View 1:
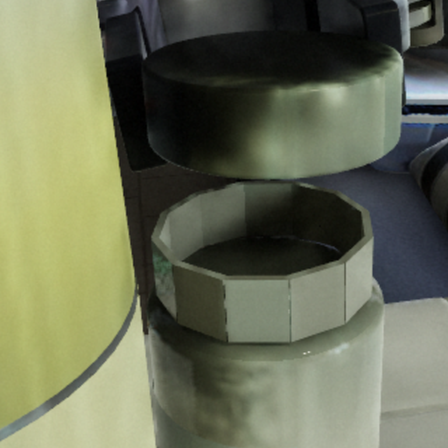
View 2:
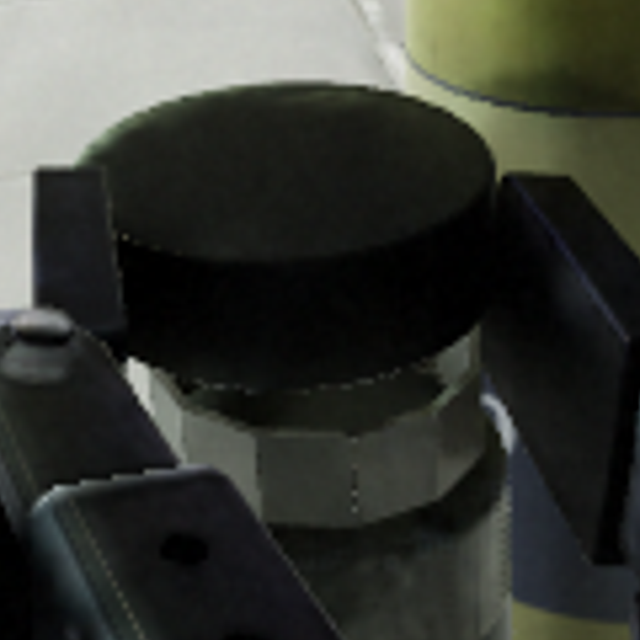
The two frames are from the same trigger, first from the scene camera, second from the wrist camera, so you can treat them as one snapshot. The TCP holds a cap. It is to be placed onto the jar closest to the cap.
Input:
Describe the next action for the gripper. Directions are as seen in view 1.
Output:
Move the cap 2.7 mm to the left and 8.8 mm toward the viewer. Then guide it straight on.
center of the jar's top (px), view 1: (262, 224)
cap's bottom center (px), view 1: (274, 134)
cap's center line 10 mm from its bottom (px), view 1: (272, 79)
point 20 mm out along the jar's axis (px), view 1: (257, 115)
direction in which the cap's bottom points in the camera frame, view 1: [0.02, 0.93, 0.38]
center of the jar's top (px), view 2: (314, 344)
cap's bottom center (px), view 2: (284, 280)
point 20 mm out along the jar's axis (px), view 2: (305, 188)
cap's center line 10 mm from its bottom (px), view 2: (278, 198)
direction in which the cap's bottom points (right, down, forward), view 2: [0.12, 0.91, 0.40]
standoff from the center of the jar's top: 13.3 mm
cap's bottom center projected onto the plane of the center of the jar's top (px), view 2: (291, 386)
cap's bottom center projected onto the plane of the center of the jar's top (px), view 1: (276, 202)
